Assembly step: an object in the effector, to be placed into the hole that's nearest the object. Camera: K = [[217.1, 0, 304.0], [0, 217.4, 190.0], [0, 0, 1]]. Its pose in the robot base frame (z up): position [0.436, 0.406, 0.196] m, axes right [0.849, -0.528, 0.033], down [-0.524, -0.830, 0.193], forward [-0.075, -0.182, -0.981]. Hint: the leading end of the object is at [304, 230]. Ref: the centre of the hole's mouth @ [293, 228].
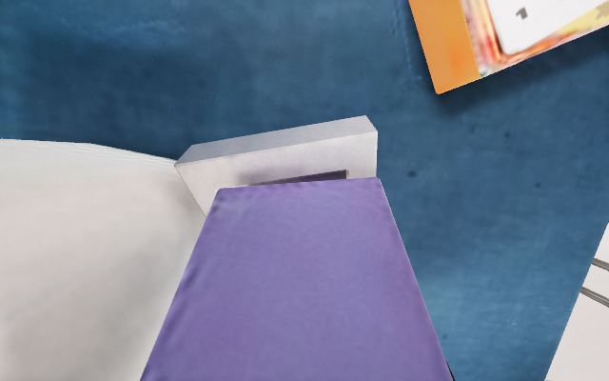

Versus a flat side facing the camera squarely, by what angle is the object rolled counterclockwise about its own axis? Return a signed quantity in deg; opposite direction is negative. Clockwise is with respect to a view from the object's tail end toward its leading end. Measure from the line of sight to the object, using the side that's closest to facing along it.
5.0
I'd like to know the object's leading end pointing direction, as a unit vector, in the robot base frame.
[0.31, 0.44, -0.84]
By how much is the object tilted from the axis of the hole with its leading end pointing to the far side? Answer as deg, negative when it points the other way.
-7.0
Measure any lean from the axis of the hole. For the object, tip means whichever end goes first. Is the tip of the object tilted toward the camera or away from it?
toward
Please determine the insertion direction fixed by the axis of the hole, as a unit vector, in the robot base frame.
[0.24, 0.36, -0.90]
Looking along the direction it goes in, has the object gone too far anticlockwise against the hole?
No
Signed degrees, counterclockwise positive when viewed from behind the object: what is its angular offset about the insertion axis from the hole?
-4.6
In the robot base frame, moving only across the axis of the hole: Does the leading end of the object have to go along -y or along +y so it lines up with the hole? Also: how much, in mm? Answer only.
4.3 mm -y
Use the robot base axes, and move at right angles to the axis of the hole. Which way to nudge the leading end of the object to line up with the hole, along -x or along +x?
-x
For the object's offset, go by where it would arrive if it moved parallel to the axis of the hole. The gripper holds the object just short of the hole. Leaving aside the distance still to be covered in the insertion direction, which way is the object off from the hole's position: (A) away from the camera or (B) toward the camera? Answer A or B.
B
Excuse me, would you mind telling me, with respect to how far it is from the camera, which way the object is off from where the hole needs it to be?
Too near the camera
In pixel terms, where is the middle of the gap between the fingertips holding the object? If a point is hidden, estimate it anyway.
[303, 311]
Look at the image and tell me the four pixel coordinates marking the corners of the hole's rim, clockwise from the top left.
[213, 189], [349, 168], [354, 258], [255, 269]
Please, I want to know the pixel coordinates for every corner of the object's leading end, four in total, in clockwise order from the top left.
[219, 185], [379, 174], [362, 260], [257, 264]
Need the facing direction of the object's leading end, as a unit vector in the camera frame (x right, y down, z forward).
[0.00, -0.69, 0.72]
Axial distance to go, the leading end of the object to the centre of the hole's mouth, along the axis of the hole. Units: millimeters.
10.5 mm
